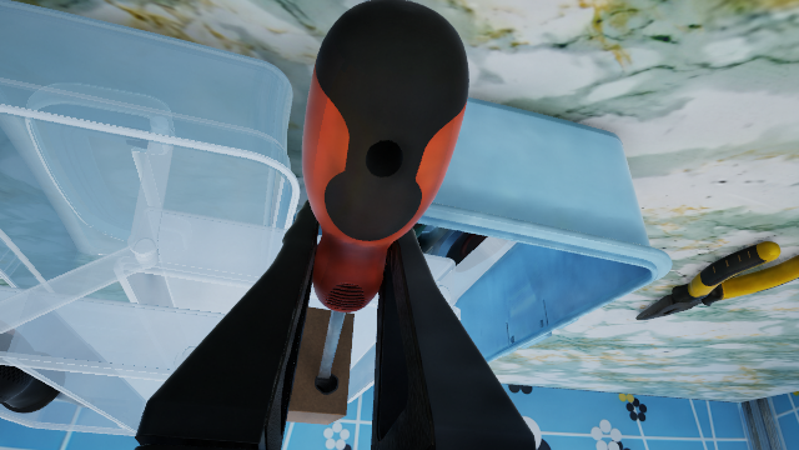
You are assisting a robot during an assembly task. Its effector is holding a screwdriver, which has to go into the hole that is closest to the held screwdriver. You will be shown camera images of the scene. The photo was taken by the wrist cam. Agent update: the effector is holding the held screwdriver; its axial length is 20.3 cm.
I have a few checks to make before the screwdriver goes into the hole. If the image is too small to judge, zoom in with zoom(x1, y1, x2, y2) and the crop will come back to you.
zoom(250, 320, 380, 450)
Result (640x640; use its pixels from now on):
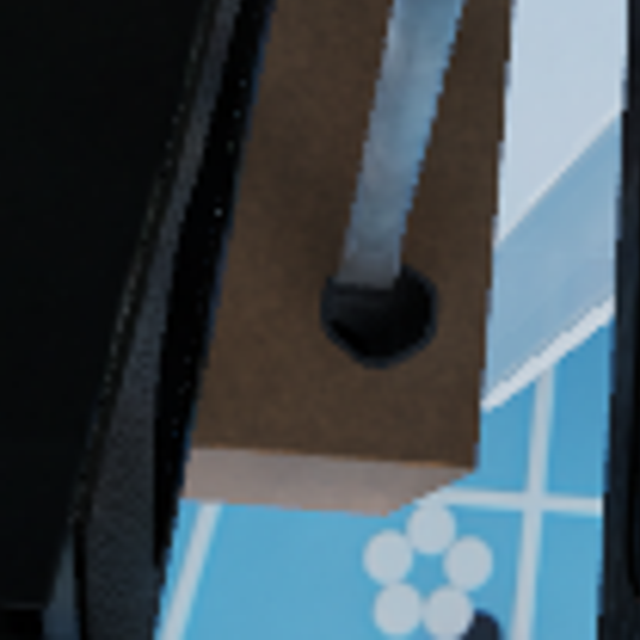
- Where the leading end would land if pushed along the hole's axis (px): (355, 299)
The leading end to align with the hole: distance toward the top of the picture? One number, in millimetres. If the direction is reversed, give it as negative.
-0.8
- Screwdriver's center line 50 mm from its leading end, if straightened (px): (481, 187)
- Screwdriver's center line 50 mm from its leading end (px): (401, 112)
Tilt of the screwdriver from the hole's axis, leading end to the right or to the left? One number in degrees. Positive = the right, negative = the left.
8.0
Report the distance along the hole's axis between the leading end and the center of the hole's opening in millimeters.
Unclear when looking along the axis: about 0 to 10 mm. A look from the side would help.
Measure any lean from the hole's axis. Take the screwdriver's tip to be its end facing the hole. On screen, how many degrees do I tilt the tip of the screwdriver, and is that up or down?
6.7°, up
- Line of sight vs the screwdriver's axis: 17.1°
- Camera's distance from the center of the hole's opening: 26.6 cm
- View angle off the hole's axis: 14.9°
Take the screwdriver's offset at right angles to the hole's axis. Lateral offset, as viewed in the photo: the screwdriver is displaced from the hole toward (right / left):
Left
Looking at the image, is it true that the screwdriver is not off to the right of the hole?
Yes
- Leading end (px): (360, 294)
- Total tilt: 10.5°
